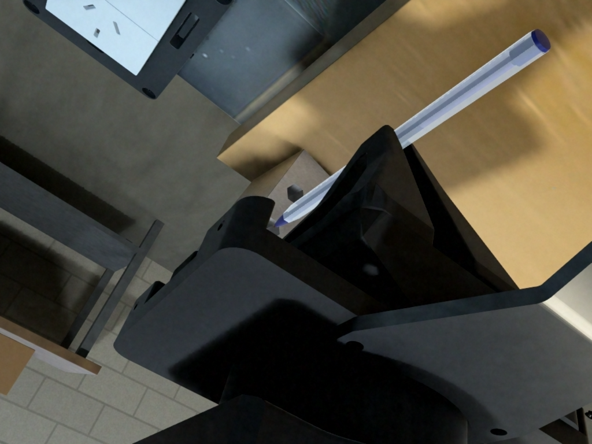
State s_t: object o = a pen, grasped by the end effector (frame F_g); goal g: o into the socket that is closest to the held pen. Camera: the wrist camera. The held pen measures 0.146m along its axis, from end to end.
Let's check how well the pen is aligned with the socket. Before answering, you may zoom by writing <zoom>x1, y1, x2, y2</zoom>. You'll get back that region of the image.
<zoom>220, 170, 320, 270</zoom>
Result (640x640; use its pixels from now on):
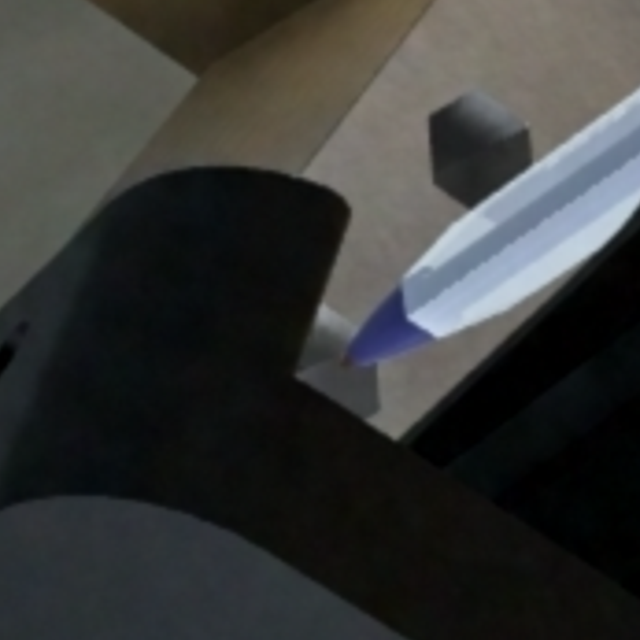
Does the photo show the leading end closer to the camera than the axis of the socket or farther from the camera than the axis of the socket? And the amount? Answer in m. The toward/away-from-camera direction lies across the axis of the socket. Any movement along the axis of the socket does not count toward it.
0.0022 m closer
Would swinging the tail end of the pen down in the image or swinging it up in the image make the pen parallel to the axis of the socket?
Down
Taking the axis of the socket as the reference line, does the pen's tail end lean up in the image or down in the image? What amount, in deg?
7° up
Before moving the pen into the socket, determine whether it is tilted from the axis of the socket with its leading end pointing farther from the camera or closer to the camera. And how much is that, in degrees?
3° closer
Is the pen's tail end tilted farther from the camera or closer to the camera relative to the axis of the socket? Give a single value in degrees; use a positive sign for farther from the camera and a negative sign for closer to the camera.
3
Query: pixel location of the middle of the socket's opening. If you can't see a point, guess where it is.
(322, 372)
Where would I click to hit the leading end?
(344, 363)
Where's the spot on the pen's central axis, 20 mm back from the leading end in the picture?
(483, 265)
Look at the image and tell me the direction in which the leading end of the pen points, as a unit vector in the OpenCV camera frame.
[-0.53, 0.35, 0.77]
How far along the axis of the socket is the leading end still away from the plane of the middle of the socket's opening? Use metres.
0.0067 m
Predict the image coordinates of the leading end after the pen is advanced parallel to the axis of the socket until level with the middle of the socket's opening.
(300, 381)
